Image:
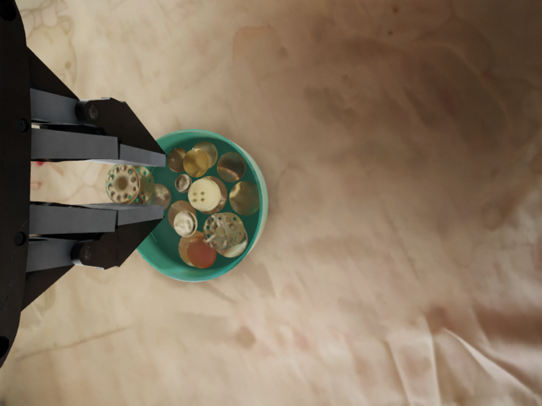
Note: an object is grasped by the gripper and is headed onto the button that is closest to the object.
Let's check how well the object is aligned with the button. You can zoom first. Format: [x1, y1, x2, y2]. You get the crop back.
[90, 120, 210, 240]
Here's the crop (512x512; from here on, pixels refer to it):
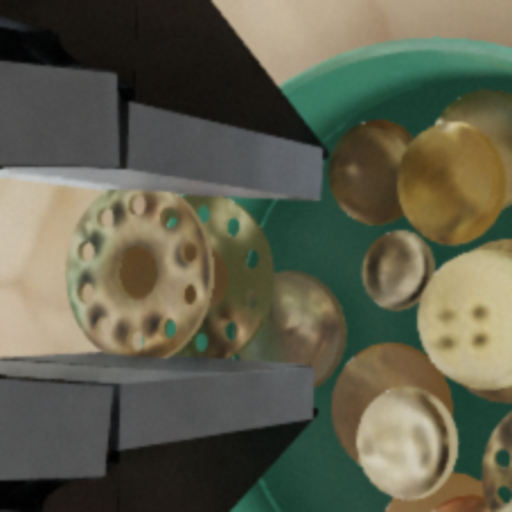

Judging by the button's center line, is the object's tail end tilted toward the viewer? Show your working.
If it were straight, the object would be seen about 35° from end-on
It's seen about 39° from end-on
Its tail end leans 39 - 35 = 4° away from the viewer, so its leading end points toward the viewer
Answer: No

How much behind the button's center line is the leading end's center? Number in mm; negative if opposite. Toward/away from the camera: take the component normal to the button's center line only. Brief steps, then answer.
Leading end at (204, 278), button at (285, 332)
Gap along the axis ≈ 30.0 mm
Pushed straight on, it lands at (335, 284)
Its miss has a component of 50.4 px toward the viewer
Scale that way ≈ 6.27 px/mm
Offset = 50.4 / 6.27 = 8.0 mm
Answer: -8.0

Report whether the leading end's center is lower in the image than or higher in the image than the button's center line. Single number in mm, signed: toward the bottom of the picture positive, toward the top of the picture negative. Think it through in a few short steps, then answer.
Leading end at (204, 278), button at (285, 332)
Gap along the axis ≈ 30.0 mm
Pushed straight on, it lands at (335, 284)
Its miss has a component of 49.1 px toward the top of the picture
Scale that way ≈ 6.97 px/mm
Offset = 49.1 / 6.97 = 7.0 mm
Answer: -7.0

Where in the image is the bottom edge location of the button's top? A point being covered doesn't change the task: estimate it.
(285, 395)

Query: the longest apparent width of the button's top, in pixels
123

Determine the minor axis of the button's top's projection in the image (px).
110

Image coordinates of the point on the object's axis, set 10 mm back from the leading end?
(145, 276)

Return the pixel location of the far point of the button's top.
(230, 332)

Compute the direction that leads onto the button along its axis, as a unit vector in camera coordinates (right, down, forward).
[0.22, -0.03, 0.97]

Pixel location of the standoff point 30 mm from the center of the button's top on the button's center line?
(147, 336)

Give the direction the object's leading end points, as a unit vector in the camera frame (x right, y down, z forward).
[0.30, -0.02, 0.96]

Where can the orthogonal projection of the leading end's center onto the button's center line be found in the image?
(147, 336)

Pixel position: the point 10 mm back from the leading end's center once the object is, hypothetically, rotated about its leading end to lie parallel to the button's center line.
(150, 276)
